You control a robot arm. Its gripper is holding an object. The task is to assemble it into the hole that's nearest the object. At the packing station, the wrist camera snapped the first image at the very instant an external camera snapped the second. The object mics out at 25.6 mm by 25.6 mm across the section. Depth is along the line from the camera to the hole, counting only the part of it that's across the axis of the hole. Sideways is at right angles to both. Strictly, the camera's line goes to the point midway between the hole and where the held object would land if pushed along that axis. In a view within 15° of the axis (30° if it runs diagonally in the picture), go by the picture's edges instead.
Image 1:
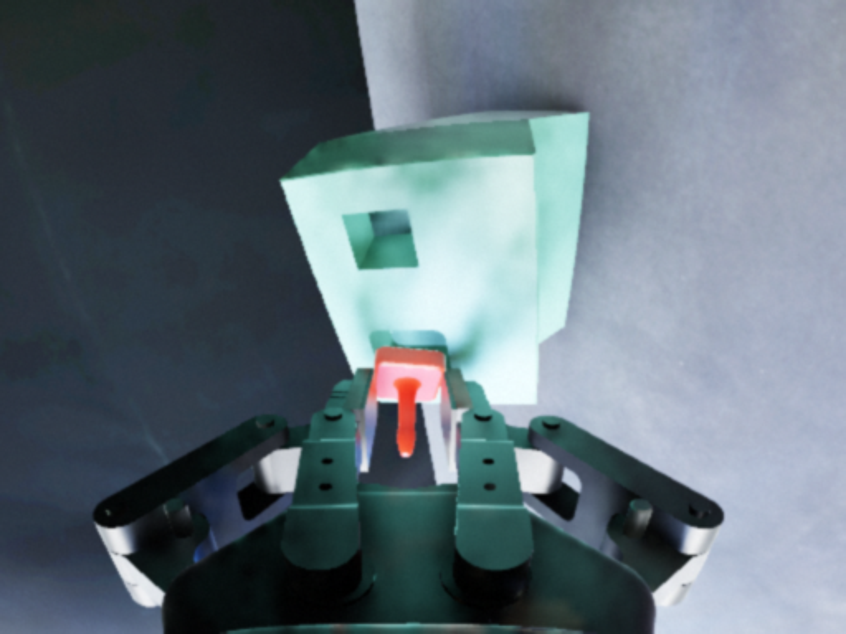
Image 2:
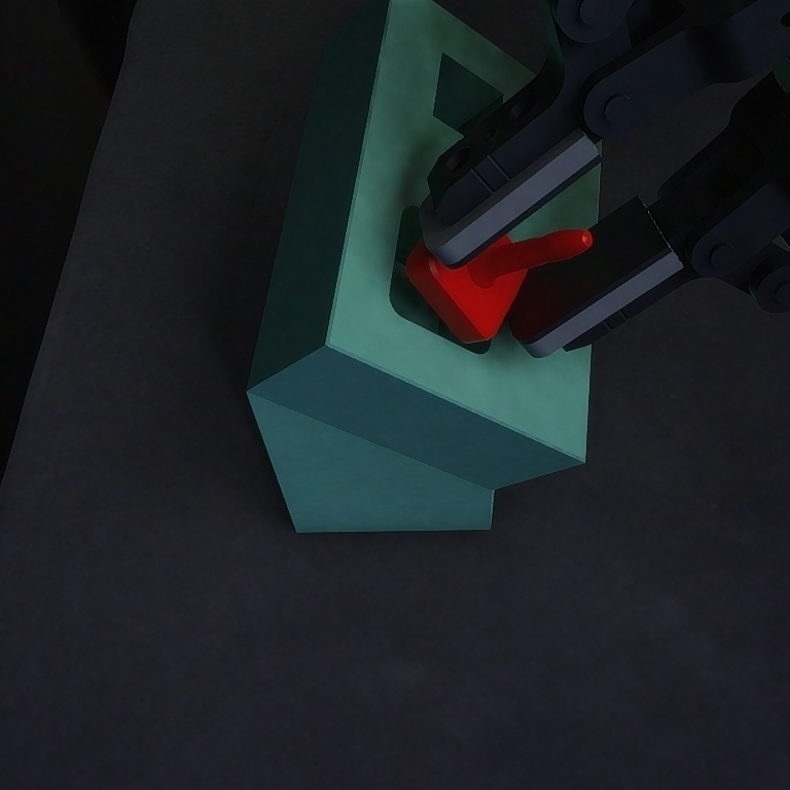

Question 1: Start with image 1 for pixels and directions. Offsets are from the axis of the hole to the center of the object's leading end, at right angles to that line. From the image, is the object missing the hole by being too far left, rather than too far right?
Yes

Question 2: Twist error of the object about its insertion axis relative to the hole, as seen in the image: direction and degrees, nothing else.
clockwise 19°

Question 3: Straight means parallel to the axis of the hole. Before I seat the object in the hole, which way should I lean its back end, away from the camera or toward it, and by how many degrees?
Toward the camera, by 5 degrees.

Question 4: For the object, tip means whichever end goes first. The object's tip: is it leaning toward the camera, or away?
toward

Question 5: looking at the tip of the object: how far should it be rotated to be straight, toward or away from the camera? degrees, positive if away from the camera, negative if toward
+5°

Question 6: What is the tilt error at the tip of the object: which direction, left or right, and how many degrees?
Left, 11°

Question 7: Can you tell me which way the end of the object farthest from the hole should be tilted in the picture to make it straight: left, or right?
Left

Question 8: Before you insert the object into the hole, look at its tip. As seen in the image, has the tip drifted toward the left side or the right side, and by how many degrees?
The left side, 11 degrees

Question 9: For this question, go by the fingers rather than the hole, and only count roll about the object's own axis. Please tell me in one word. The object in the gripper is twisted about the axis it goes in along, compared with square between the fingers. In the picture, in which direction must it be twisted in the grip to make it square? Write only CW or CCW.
CCW

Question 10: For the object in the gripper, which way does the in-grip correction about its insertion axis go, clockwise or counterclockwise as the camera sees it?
counterclockwise

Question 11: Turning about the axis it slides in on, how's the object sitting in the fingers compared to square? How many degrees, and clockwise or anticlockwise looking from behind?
7 degrees clockwise
